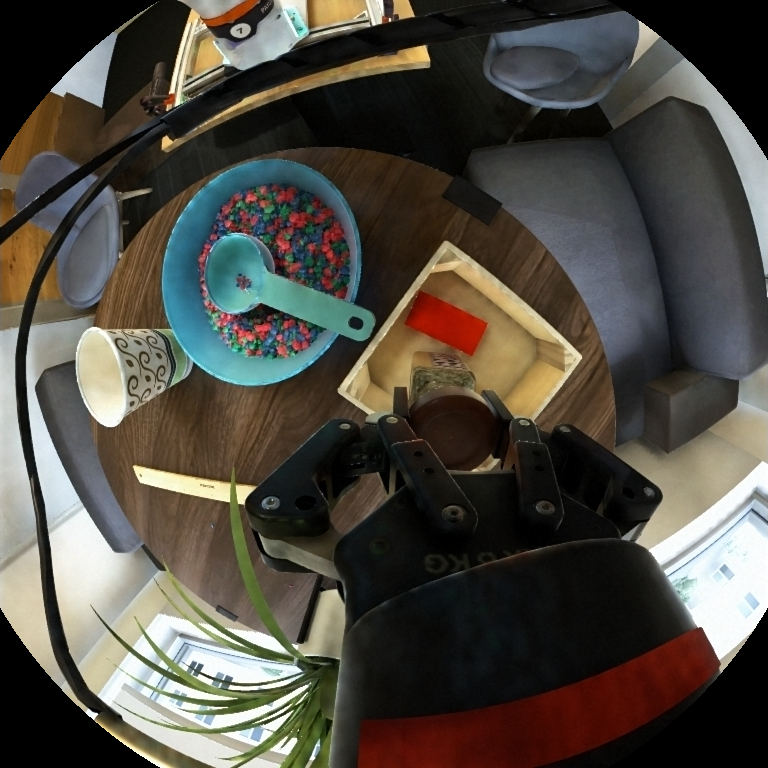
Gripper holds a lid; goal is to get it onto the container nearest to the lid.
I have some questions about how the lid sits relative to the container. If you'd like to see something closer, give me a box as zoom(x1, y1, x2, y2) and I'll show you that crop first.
zoom(400, 370, 530, 500)
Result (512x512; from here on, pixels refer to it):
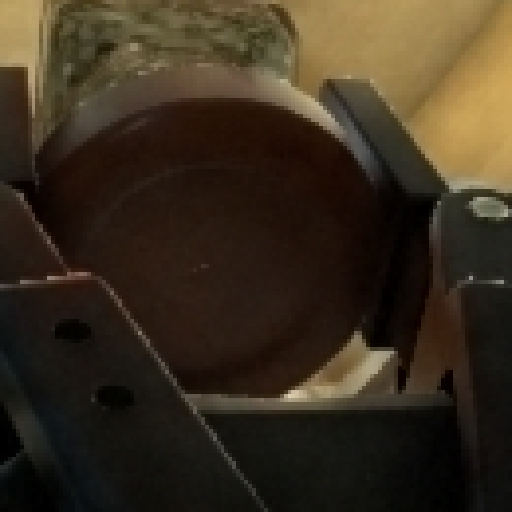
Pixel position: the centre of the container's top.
(175, 183)
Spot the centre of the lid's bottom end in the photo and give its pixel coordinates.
(191, 229)
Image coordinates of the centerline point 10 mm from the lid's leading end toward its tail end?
(202, 270)
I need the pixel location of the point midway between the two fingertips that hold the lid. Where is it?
(165, 130)
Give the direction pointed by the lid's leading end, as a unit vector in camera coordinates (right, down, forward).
[0.06, -0.36, 0.93]
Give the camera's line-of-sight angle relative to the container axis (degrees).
21°
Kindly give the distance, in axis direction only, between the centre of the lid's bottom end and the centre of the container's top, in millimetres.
21.7 mm
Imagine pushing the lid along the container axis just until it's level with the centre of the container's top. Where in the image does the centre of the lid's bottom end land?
(175, 169)
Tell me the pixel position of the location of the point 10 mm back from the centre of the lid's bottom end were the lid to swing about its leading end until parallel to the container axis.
(200, 261)
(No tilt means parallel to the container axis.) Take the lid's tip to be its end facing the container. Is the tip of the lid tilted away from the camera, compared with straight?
No
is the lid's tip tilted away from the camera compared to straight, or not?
no
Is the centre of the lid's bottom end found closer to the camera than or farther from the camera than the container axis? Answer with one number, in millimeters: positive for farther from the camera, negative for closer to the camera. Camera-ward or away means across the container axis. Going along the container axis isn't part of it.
-2.0
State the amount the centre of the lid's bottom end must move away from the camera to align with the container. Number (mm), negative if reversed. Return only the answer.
2.0
